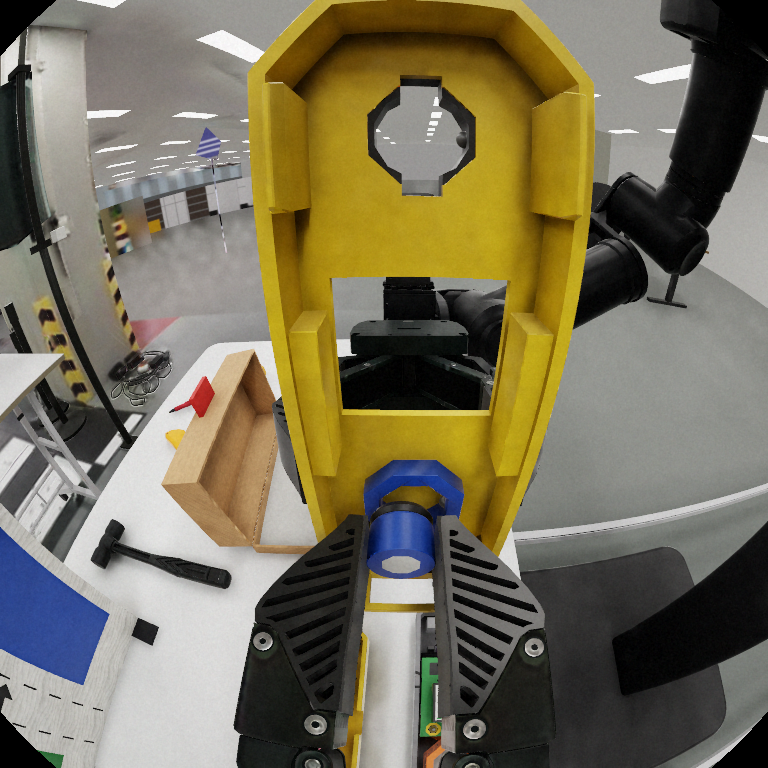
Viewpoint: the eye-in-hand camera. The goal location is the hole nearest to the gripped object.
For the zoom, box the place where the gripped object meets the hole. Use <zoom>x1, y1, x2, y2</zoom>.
<zoom>310, 430, 480, 600</zoom>
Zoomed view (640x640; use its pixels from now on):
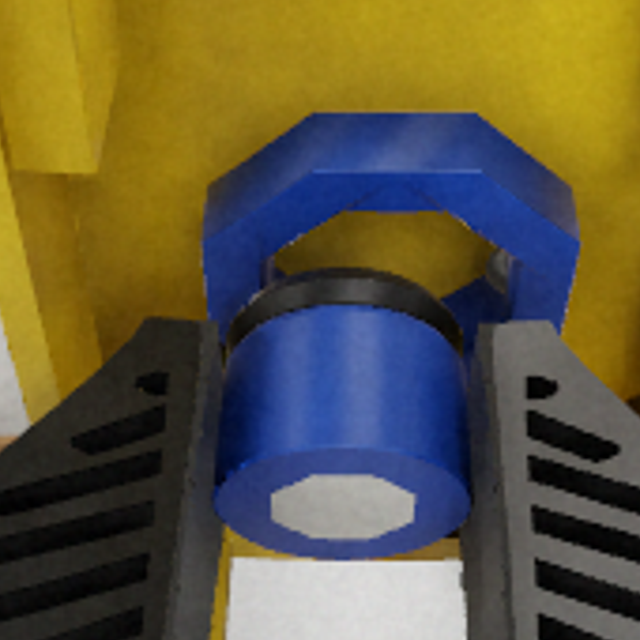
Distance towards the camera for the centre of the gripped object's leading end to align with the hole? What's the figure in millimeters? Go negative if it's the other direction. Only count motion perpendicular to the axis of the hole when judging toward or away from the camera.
-2.4
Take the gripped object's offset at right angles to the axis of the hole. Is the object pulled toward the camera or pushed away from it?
pulled
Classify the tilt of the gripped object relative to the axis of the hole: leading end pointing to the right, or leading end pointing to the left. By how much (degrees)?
0°
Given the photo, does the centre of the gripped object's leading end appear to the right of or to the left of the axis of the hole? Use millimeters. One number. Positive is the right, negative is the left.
-4.2
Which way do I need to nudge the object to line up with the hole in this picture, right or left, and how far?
Right, 4.2 mm
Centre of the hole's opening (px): (387,297)
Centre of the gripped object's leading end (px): (344,327)
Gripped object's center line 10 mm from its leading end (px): (343,416)
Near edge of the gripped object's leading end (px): (342,259)
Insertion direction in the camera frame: [0.04, -0.52, 0.86]
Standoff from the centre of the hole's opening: 5.5 mm
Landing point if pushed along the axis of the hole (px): (344,282)
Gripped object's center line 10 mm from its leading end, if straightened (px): (344,415)
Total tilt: 2°
